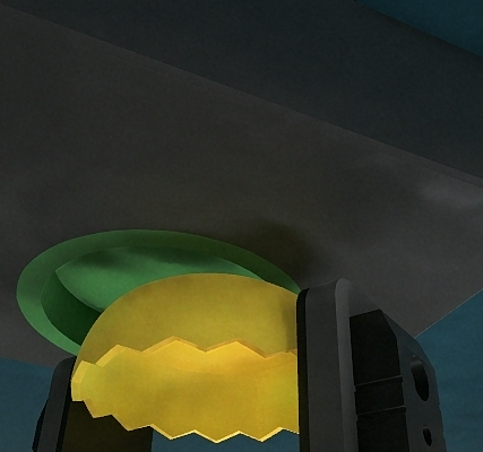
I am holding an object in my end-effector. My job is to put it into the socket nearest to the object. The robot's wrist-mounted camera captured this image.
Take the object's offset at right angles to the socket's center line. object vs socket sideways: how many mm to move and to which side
10.1 mm, left

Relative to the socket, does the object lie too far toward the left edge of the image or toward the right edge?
It lies too far toward the right edge.

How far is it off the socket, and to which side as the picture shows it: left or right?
10.1 mm to the right

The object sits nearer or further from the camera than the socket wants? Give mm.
Nearer, 16.9 mm.

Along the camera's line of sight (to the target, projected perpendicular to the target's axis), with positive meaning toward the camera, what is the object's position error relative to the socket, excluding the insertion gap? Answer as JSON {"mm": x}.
{"mm": 16.9}

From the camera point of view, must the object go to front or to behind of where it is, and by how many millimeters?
To behind, 16.9 mm

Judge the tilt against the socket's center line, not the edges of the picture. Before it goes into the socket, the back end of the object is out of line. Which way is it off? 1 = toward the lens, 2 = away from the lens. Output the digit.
2

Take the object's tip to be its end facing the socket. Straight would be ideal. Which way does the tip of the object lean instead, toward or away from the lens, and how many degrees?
Toward the lens, 3.6°

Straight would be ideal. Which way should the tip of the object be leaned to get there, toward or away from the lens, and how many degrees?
Away from the lens, 3.6°
